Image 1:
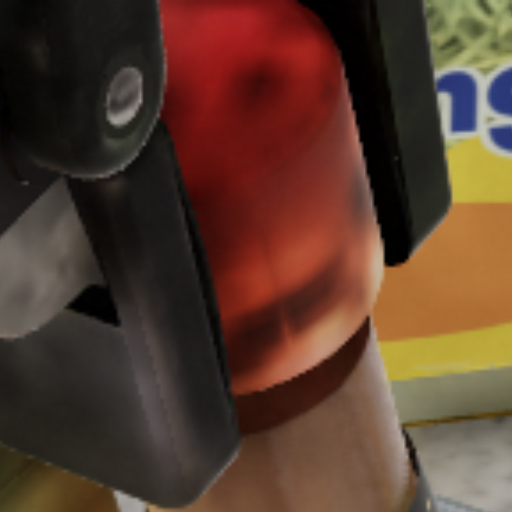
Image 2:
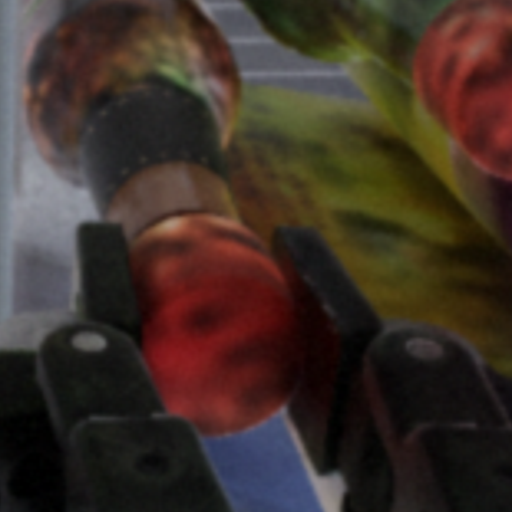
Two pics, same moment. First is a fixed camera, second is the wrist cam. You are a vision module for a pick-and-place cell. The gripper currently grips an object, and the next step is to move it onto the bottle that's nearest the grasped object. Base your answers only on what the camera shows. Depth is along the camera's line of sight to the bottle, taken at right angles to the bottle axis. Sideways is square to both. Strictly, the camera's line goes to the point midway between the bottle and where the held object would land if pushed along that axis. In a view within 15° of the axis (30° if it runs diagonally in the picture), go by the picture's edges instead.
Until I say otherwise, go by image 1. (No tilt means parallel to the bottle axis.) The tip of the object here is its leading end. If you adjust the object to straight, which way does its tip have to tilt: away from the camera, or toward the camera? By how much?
Toward the camera, 2.3 degrees
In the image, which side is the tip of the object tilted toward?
Left
